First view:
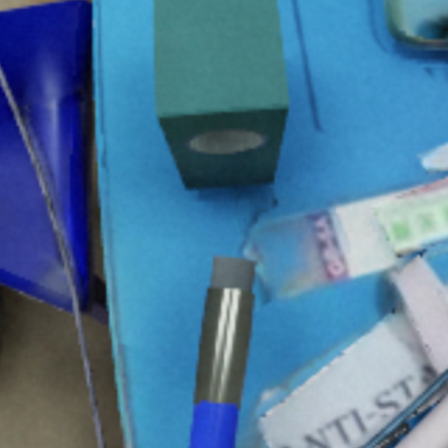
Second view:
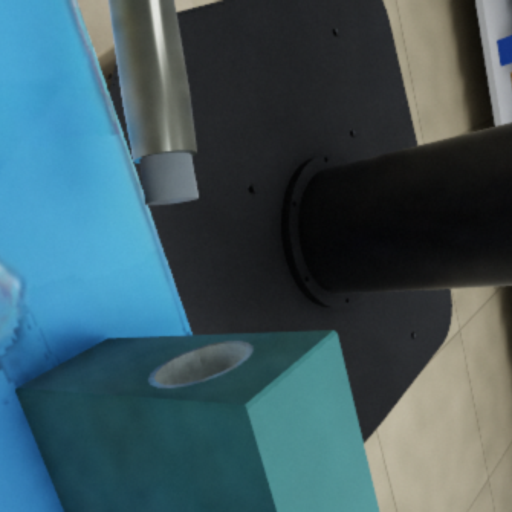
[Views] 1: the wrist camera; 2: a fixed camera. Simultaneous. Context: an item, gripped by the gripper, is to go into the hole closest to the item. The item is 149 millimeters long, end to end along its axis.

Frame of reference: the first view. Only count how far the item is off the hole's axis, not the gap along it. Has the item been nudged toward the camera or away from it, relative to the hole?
Toward it
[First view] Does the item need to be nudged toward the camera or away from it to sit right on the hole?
Away from it
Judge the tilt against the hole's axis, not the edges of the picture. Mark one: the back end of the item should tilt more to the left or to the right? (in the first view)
right
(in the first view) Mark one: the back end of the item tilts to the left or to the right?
left
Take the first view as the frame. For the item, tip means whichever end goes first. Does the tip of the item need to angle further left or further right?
Further left
